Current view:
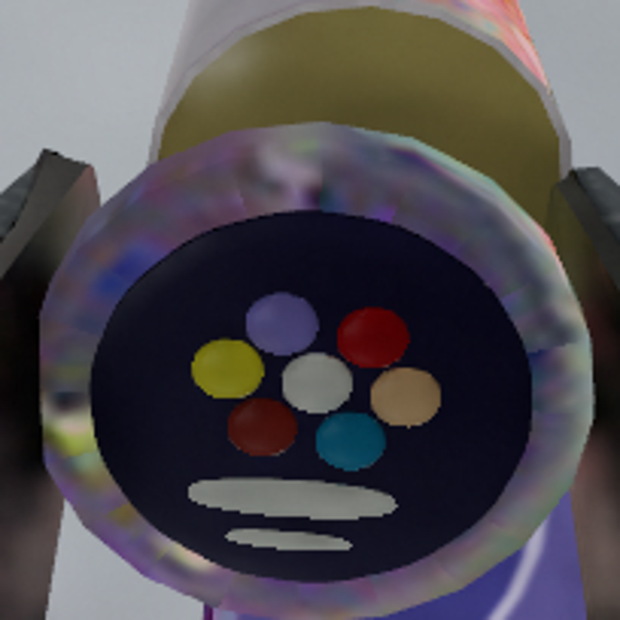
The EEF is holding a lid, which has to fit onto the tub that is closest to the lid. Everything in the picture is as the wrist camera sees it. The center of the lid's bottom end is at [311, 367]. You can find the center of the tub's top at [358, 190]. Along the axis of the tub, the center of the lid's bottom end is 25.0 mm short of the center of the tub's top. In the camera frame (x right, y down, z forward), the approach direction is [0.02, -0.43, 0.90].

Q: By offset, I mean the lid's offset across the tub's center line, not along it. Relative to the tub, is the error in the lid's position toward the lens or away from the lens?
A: Away from the lens
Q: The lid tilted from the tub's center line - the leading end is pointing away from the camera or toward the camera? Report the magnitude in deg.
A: 4.3° away
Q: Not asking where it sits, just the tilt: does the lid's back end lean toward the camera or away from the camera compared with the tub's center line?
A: Toward
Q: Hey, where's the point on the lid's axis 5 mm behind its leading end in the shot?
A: [310, 403]
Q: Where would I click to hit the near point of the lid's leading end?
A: [305, 121]
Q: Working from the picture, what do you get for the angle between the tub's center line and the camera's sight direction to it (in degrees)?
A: 33.6
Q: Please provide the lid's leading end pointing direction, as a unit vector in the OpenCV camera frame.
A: [0.02, -0.36, 0.93]
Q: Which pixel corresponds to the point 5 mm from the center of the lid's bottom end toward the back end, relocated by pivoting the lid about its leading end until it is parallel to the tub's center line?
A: [310, 406]
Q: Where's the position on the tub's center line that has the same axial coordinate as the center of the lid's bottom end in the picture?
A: [365, 350]
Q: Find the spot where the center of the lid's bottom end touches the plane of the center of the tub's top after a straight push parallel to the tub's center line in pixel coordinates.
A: [312, 205]
